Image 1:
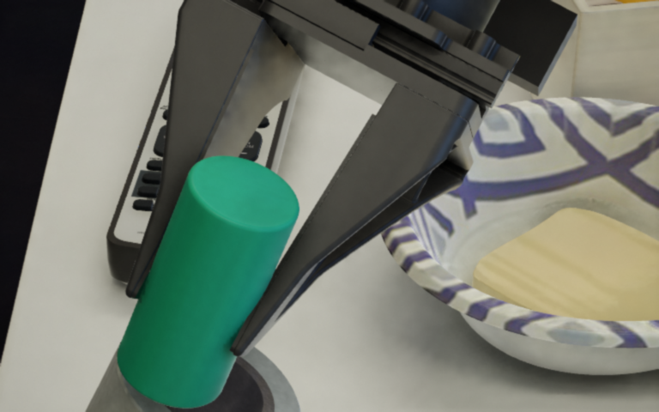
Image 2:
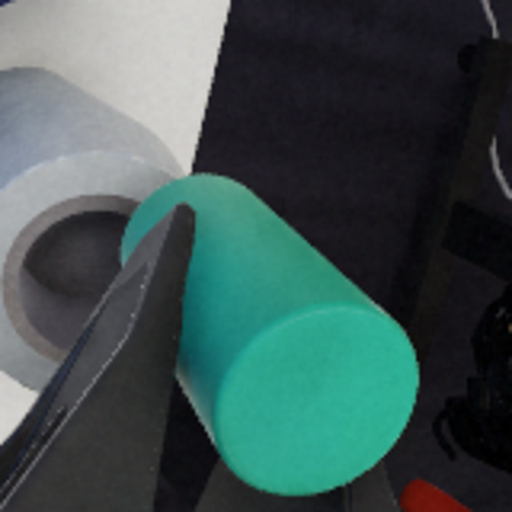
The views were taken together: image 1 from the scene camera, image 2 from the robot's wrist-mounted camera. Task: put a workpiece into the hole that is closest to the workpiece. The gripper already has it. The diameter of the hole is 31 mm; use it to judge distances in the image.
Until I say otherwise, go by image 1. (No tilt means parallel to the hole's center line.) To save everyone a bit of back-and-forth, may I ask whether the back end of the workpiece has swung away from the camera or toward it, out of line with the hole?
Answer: Toward
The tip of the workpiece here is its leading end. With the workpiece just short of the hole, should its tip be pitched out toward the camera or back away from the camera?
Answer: Out toward the camera
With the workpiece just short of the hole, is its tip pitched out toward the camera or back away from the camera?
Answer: Back away from the camera
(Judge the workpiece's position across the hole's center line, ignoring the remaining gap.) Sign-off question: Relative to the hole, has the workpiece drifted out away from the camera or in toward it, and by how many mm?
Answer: In toward the camera, 17.2 mm
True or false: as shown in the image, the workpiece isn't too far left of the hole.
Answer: False
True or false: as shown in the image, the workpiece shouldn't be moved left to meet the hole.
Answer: True
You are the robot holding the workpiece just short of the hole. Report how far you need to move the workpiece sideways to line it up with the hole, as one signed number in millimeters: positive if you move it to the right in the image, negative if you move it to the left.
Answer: +11.4 mm
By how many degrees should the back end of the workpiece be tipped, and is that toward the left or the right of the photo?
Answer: 4°, toward the right.
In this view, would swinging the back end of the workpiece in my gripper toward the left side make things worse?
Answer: Yes
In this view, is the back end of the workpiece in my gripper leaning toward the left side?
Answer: Yes
